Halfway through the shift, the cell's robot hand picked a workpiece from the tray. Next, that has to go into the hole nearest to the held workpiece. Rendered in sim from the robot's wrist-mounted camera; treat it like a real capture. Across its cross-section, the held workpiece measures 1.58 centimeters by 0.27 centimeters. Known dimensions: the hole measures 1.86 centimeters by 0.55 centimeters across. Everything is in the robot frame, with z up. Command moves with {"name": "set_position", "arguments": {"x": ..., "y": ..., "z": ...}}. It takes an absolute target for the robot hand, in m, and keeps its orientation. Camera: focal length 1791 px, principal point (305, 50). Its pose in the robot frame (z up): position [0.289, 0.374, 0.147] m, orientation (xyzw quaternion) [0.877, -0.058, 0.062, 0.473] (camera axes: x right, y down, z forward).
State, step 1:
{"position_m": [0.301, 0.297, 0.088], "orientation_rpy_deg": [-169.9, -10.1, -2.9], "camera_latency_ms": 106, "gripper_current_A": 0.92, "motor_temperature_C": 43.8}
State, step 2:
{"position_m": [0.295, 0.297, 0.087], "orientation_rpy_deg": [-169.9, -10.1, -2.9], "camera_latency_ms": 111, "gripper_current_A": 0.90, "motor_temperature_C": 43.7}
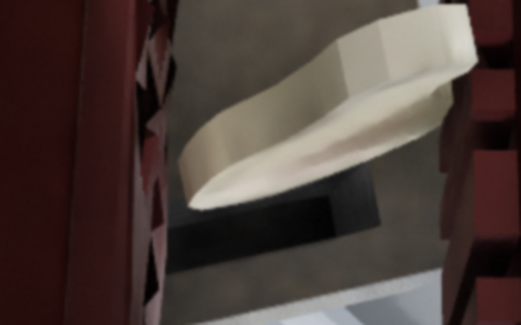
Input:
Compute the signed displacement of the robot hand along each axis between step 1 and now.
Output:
[-0.006, 0.000, -0.001]
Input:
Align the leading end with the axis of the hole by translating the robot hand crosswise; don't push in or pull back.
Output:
{"name": "set_position", "arguments": {"x": 0.295, "y": 0.297, "z": 0.087}}
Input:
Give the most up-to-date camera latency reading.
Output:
111 ms
